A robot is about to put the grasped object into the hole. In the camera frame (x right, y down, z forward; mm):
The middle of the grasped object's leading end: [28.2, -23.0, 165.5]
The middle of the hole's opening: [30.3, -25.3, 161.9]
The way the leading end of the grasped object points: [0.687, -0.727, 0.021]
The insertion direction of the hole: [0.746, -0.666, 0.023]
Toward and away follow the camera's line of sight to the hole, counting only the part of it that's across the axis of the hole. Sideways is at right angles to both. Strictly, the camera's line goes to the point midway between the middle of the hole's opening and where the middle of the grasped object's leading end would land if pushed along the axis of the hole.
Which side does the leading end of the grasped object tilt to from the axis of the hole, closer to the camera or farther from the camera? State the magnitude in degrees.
0°
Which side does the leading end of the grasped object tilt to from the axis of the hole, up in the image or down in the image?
Up
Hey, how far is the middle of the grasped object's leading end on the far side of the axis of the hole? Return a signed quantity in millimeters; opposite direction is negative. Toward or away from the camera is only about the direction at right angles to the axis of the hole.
+3.7
